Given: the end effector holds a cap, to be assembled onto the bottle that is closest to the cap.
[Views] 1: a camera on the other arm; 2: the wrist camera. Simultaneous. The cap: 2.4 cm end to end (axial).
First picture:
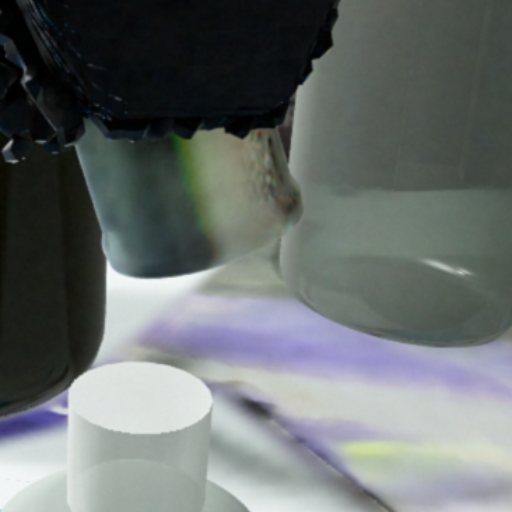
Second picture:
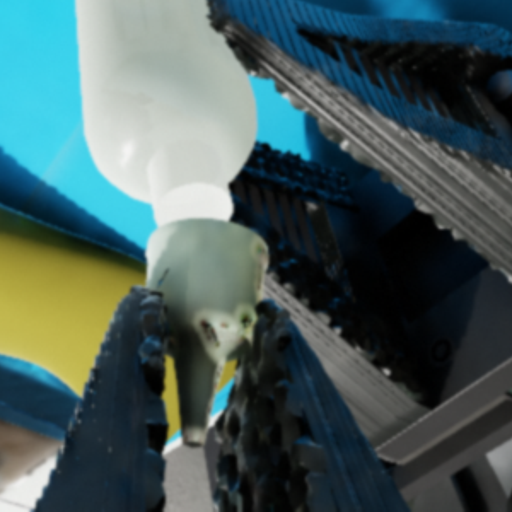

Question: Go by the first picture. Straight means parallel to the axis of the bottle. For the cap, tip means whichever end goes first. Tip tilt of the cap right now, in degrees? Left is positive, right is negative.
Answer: -19.2°

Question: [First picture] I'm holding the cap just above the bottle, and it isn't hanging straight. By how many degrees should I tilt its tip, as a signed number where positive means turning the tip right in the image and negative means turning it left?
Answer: -19.2°

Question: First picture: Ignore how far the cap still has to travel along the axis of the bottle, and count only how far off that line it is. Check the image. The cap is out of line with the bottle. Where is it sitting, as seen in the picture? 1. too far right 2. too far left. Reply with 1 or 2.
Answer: 1

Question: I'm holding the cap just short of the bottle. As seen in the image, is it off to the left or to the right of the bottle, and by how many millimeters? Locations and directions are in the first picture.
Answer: To the right, 4.1 mm

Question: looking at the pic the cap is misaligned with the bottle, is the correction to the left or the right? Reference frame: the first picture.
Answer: to the left

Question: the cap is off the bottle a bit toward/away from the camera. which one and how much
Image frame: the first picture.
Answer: away, 3.5 mm
